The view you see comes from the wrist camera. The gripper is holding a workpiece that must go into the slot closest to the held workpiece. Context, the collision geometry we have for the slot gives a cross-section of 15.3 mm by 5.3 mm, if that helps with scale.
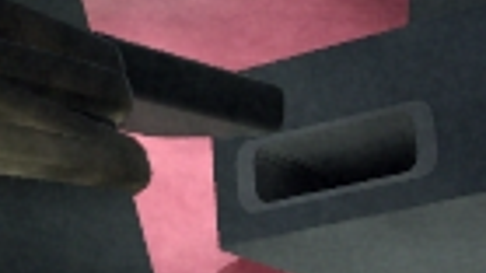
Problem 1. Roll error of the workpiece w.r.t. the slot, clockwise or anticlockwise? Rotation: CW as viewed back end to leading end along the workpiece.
Clockwise

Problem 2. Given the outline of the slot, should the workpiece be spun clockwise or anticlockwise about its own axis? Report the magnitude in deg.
Anticlockwise, 10°

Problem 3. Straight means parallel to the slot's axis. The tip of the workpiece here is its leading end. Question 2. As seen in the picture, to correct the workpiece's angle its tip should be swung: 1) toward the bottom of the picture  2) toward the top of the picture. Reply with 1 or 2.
1

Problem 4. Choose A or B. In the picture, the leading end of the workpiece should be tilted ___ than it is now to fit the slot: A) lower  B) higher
A

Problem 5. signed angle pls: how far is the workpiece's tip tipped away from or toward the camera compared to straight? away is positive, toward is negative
+5°

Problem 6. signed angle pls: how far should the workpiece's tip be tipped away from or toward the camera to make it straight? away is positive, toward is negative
-5°

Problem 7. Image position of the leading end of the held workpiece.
(228, 114)

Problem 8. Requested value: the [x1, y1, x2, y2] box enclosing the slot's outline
[252, 107, 419, 205]

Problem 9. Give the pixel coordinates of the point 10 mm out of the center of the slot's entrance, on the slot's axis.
(270, 130)

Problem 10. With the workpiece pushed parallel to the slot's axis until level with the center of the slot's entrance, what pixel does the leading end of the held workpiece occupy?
(327, 157)

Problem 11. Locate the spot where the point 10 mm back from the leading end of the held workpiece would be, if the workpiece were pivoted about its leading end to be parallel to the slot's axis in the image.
(155, 83)

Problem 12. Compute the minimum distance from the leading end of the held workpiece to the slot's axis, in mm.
0.6 mm
